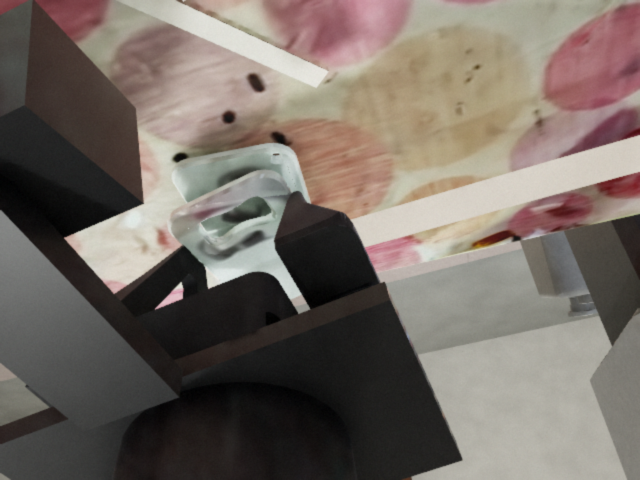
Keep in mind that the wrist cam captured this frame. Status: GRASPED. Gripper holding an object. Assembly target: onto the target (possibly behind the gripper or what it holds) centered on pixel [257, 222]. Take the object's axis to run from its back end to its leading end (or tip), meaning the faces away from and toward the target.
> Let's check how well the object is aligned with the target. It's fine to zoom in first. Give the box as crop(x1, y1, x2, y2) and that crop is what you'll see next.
crop(110, 30, 390, 310)
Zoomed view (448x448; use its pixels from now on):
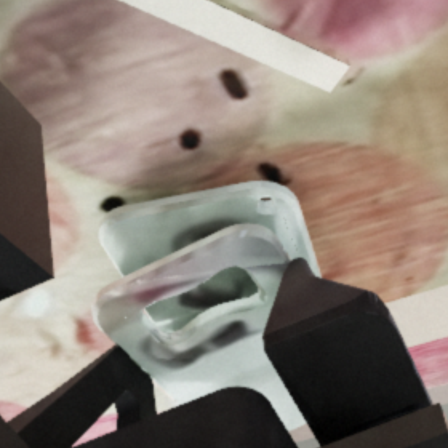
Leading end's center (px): (243, 346)
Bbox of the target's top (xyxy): [82, 188, 350, 393]
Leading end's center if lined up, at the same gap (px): (236, 334)
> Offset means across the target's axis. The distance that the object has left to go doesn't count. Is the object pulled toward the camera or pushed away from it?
pushed
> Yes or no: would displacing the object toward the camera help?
Yes
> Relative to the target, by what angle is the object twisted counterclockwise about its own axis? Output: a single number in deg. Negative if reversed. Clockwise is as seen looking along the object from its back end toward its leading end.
9.2
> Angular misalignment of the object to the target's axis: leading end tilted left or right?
Left
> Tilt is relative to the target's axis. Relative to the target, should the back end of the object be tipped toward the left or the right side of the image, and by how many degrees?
Toward the left side, 9.2 degrees
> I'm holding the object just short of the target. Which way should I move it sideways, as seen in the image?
Left.
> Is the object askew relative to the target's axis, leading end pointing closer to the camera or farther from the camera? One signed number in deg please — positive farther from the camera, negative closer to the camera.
7.6
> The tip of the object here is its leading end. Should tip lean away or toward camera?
toward
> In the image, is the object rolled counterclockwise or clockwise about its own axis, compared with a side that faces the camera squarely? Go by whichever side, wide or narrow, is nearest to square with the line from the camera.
Counterclockwise
